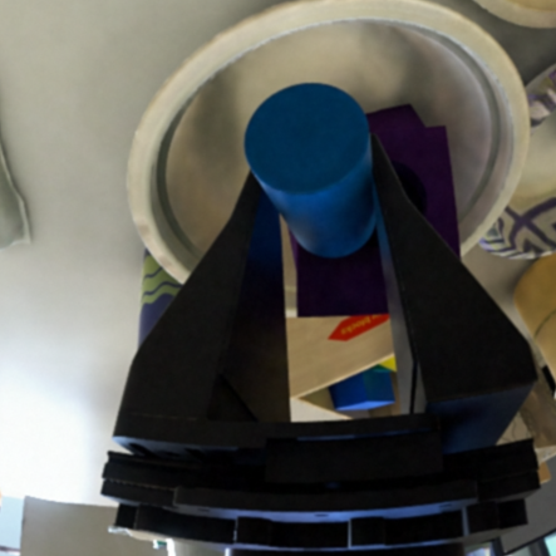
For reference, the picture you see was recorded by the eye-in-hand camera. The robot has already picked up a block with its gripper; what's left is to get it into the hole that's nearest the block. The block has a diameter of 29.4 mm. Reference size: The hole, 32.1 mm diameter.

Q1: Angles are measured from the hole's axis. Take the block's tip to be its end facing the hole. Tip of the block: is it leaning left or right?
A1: Right.
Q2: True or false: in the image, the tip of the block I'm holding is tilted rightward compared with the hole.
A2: True
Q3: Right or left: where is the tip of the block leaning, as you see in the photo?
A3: right
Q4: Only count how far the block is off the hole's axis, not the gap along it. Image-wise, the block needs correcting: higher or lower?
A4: Higher
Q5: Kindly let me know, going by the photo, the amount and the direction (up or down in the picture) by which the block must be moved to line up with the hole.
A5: Up, 4.7 mm
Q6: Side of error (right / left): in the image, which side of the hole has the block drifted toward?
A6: Left
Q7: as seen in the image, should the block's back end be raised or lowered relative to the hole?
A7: it should be lowered.
